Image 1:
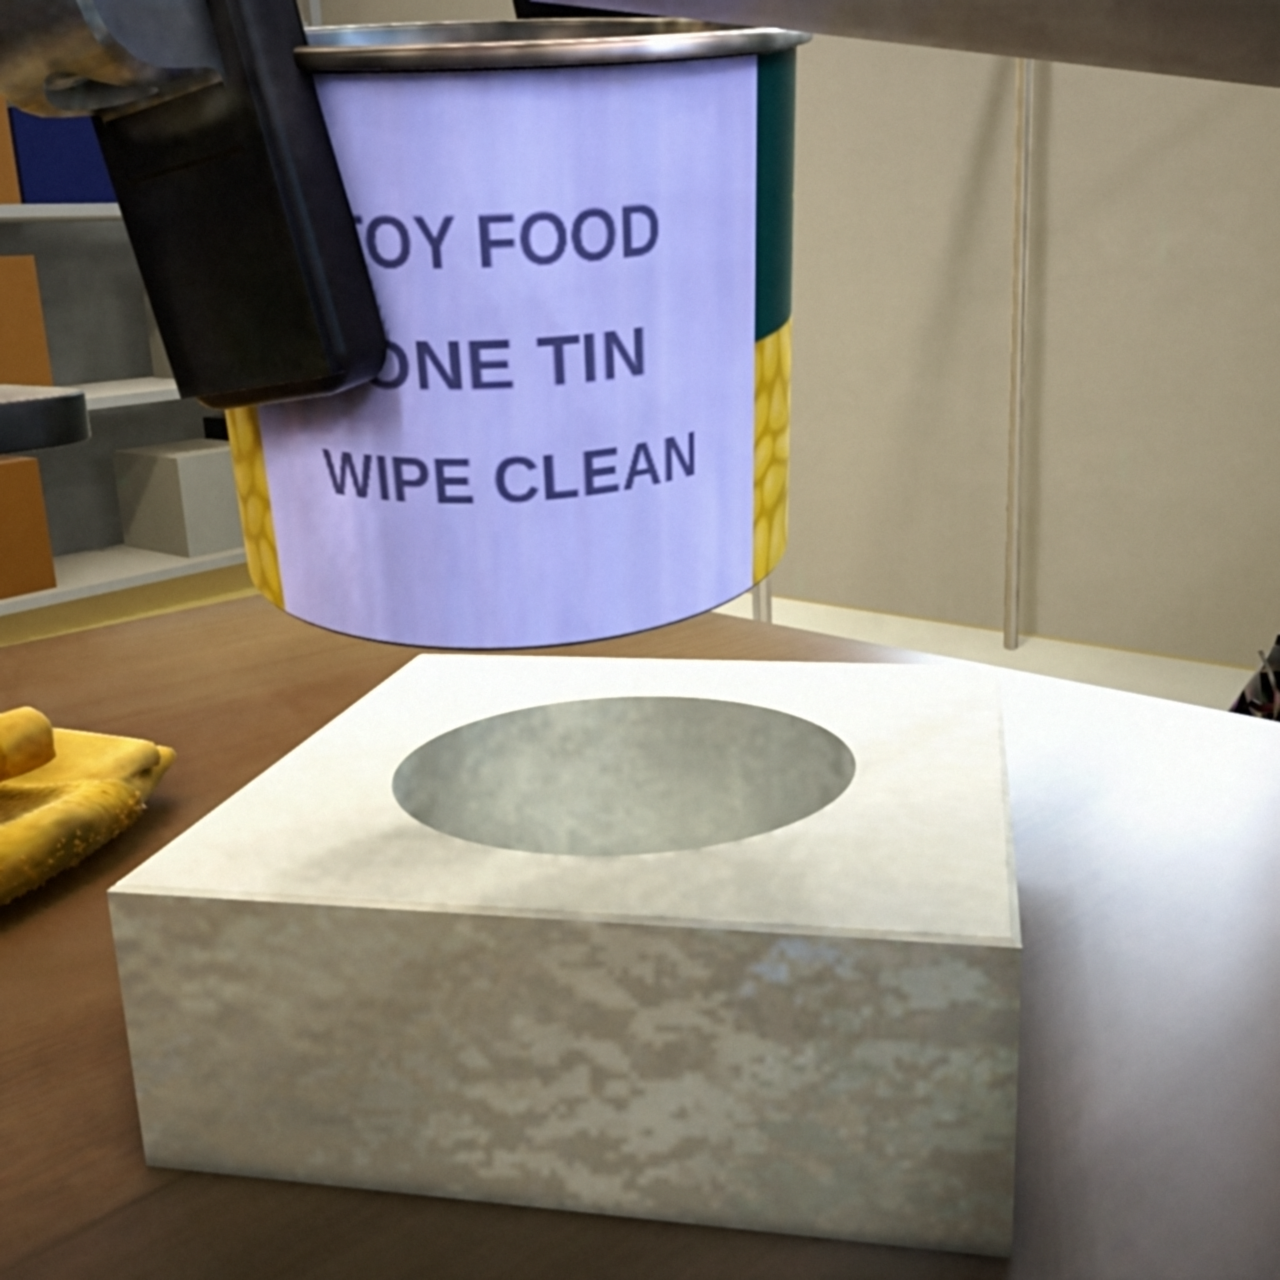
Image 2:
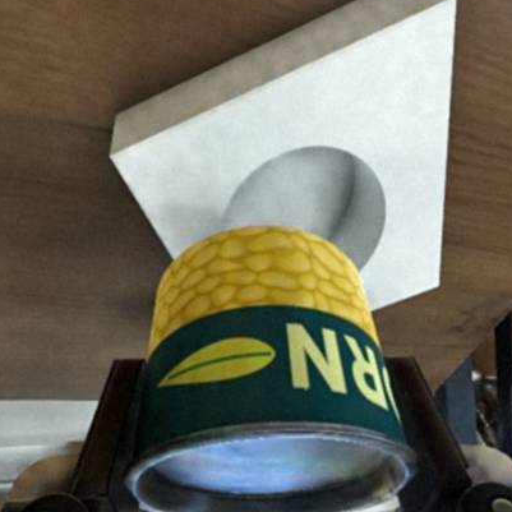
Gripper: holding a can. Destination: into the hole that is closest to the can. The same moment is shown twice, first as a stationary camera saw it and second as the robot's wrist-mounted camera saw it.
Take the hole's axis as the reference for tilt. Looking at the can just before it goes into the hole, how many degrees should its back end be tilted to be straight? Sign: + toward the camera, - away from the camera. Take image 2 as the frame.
+2.7°
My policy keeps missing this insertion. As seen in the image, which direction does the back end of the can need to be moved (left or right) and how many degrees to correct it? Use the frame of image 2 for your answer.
Right, 9.7 degrees
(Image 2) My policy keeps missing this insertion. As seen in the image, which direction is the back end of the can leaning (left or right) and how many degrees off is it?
Left, 9.7 degrees
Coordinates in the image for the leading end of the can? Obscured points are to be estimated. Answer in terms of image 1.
(521, 540)
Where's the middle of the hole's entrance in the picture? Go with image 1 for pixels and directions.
(623, 763)
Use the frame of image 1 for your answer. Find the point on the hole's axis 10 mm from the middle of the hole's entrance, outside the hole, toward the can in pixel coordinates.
(620, 694)
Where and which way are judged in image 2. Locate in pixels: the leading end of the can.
(260, 312)
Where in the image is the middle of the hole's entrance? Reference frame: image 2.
(303, 238)
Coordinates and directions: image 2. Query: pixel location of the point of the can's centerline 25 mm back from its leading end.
(264, 379)
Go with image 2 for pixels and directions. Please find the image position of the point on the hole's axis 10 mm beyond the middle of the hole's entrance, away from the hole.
(310, 253)
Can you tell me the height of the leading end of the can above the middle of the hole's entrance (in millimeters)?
36
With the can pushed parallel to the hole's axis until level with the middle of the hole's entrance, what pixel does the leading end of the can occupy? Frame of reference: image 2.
(242, 248)
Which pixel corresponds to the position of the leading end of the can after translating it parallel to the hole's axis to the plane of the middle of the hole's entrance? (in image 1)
(538, 822)
